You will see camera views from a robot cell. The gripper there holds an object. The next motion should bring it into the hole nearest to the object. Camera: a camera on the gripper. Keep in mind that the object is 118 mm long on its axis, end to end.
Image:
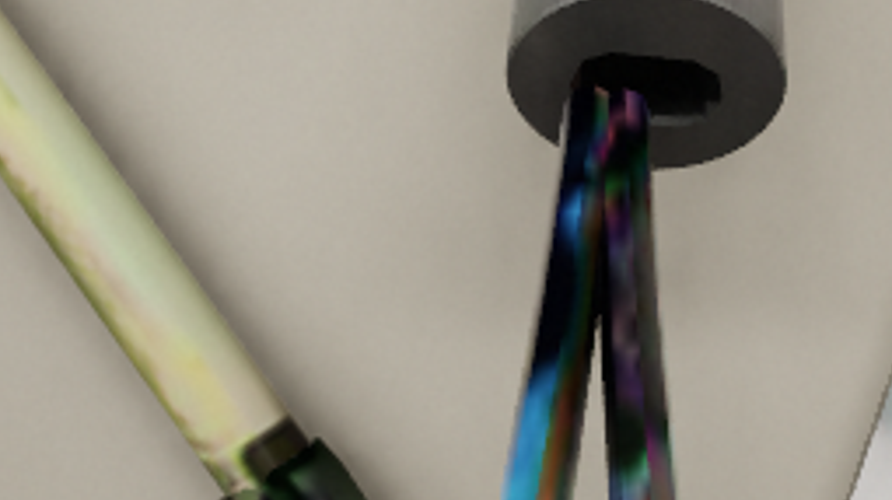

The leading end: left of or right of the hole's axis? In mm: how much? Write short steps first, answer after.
Leading end at [606, 107], hole at [646, 91]
Gap along the axis ≈ 1.8 mm
Pushed straight in, it lands at [607, 97]
Its miss has a component of 39.2 px left
Scale that way ≈ 7.22 px/mm
Offset = 39.2 / 7.22 = 5.4 mm
So: Left, 5.4 mm

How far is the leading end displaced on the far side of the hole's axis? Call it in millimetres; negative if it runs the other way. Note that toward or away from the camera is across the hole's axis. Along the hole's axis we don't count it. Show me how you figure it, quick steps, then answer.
Leading end at [606, 107], hole at [646, 91]
Gap along the axis ≈ 1.8 mm
Pushed straight in, it lands at [607, 97]
Its miss has a component of 7.5 px farther from the camera
Scale that way ≈ 4.62 px/mm
Offset = 7.5 / 4.62 = 1.6 mm
So: 1.6

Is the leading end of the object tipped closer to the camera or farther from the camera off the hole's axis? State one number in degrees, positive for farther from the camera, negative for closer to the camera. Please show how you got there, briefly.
Leading end at [606, 107]
50 mm back along its center line: [592, 464]
If it were straight, that would be at [591, 453]
The difference has a component of 12.4 px farther from the camera
At about 2.55 px/mm, that's 12.4 / 2.55 = 4.9 mm
Its back end leans asin(4.9 / 50) = 6° that way, so its leading end points closer to the camera
So: -6
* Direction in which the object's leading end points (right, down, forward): [0.01, -0.94, 0.33]
